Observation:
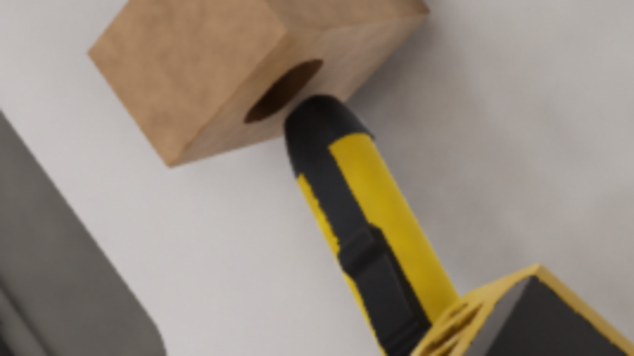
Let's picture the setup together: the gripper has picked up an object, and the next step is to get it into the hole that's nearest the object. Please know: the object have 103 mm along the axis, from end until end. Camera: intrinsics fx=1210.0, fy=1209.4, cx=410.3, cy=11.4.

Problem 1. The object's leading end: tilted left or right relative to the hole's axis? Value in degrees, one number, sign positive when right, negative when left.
+8
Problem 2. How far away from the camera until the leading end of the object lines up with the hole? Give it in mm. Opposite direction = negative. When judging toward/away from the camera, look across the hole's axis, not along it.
-9.8
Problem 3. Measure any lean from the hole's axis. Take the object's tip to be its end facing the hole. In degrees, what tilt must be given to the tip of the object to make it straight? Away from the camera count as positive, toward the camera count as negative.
-10°
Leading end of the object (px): (308, 109)
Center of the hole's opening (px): (283, 91)
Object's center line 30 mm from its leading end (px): (390, 262)
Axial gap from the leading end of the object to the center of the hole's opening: 2.2 mm
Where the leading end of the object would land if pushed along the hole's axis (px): (301, 99)
